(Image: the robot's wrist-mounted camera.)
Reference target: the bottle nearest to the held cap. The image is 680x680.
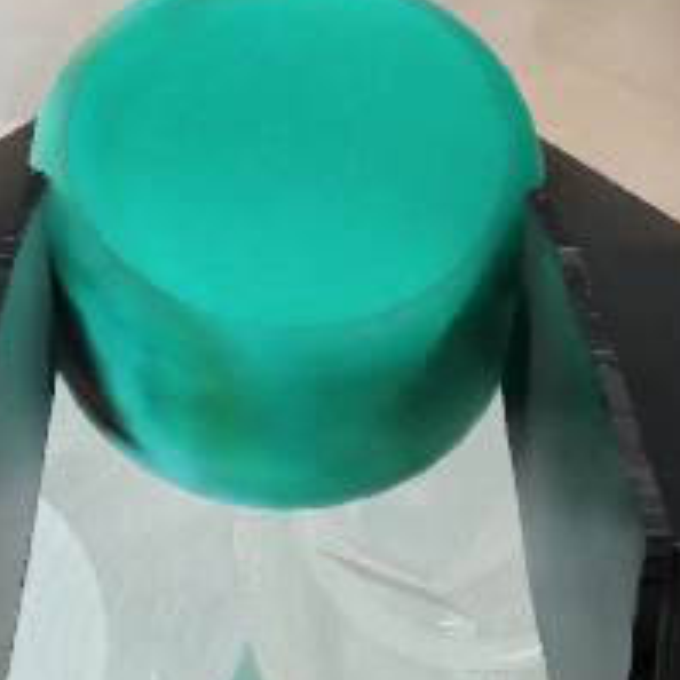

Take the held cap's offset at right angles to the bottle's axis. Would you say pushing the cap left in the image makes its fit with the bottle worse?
Yes
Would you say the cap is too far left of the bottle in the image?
Yes
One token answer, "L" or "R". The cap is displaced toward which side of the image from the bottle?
L
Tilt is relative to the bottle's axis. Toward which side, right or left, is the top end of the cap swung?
right
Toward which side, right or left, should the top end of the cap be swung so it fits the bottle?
left
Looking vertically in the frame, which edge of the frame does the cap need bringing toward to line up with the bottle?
The bottom edge
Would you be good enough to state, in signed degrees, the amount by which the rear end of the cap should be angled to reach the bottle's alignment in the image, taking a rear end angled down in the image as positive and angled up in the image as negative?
+13.6°
